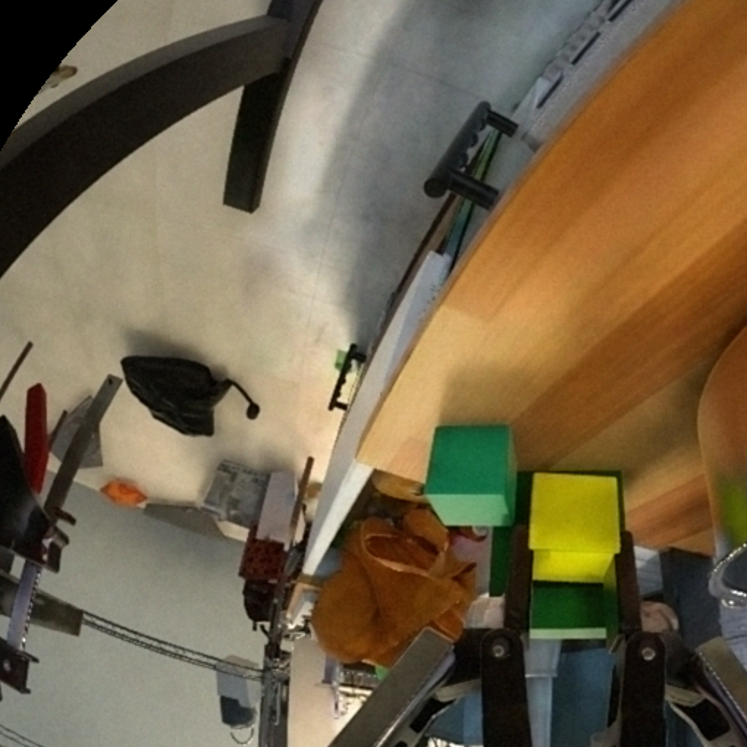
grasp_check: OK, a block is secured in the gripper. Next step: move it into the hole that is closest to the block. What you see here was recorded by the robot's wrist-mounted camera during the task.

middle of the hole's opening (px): (568, 550)
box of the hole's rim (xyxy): [529, 515, 607, 587]
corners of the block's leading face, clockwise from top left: (531, 511), (603, 515), (605, 583), (527, 580)
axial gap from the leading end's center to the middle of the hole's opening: 7 mm
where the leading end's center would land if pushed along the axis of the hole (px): (567, 552)
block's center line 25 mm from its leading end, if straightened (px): (567, 521)
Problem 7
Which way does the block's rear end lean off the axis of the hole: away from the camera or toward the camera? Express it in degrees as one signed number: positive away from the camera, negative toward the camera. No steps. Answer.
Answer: 4
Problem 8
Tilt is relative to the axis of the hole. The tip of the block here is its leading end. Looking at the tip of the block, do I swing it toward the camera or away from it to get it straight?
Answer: Away
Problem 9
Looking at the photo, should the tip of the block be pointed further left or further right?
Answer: It should be pointed further right.
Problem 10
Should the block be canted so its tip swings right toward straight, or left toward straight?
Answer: Right
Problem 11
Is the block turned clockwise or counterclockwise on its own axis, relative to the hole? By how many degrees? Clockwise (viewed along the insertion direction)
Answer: clockwise, 2°
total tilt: 7°
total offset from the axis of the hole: 1 mm
